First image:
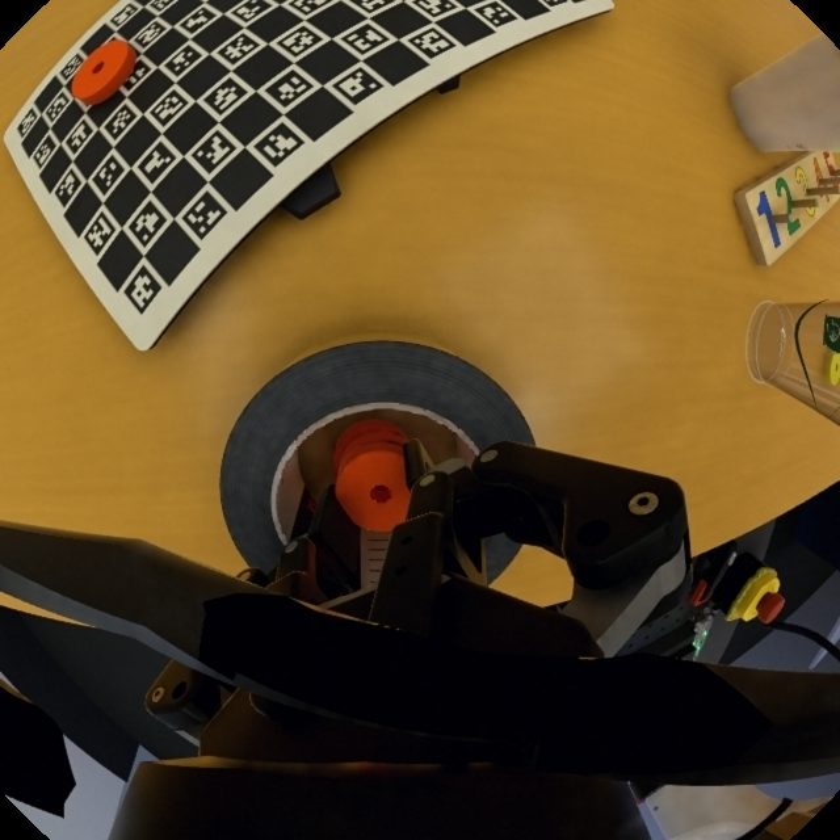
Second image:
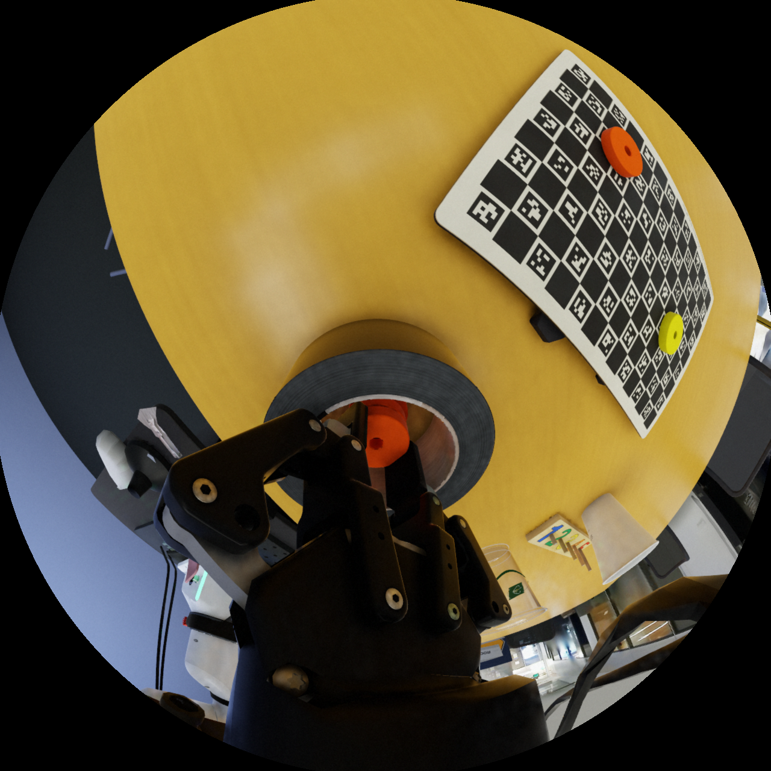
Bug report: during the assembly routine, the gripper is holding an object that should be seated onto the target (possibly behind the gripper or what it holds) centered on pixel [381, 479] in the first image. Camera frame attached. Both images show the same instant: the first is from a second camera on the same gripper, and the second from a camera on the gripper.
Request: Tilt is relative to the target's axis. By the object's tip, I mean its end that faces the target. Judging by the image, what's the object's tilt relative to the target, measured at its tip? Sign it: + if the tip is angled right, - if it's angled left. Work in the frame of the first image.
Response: 3°
